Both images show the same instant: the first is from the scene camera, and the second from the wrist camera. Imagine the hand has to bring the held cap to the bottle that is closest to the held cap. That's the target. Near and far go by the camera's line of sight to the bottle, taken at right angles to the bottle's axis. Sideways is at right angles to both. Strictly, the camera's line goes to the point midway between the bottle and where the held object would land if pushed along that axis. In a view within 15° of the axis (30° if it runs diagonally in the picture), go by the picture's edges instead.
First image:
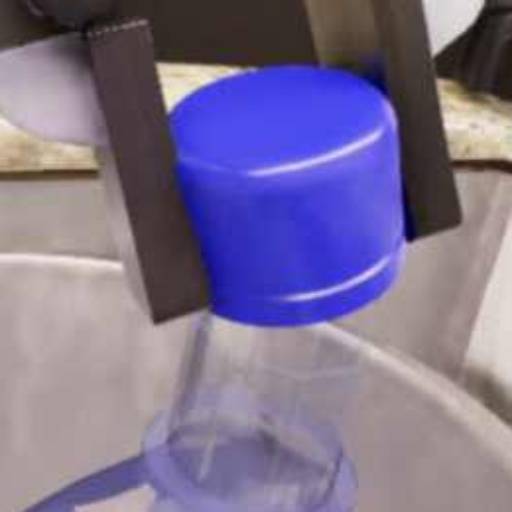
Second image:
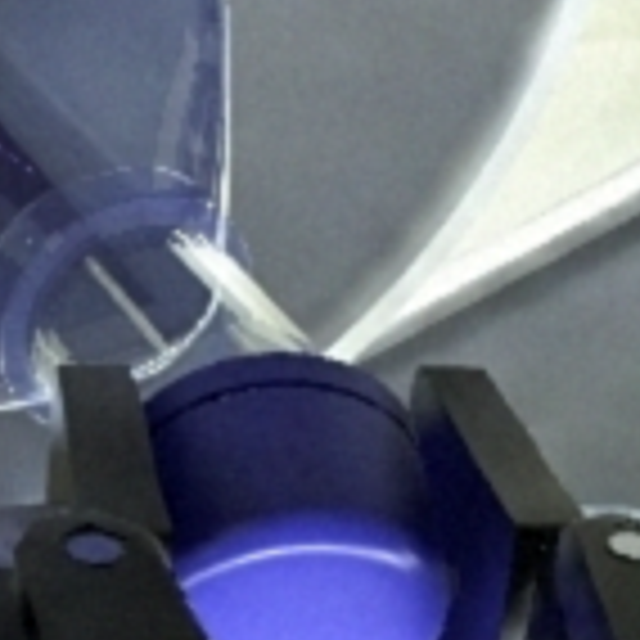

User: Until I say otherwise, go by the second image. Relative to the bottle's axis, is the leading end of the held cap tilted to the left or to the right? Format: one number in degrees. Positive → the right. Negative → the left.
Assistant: +21
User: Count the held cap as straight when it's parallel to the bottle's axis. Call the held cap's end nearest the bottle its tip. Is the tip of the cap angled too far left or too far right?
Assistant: Too far right
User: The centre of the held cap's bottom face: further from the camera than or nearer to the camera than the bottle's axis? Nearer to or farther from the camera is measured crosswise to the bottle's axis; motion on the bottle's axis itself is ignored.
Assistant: Nearer
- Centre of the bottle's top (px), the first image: [282, 329]
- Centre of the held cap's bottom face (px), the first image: [289, 253]
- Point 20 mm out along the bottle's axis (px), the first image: [315, 197]
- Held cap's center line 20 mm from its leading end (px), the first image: [274, 125]
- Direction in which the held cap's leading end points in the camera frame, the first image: [0.13, 0.87, 0.48]
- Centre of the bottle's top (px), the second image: [218, 423]
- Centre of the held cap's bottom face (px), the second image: [263, 470]
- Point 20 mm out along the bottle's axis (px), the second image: [313, 539]
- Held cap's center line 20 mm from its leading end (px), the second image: [288, 621]
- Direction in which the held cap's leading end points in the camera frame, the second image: [0.01, -0.63, 0.78]
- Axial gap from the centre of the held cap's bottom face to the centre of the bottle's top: 10.8 mm
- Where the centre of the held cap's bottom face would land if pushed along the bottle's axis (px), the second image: [213, 410]
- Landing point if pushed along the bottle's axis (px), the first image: [272, 322]
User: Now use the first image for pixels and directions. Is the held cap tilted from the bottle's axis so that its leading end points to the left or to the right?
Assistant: Right
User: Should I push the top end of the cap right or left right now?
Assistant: Right
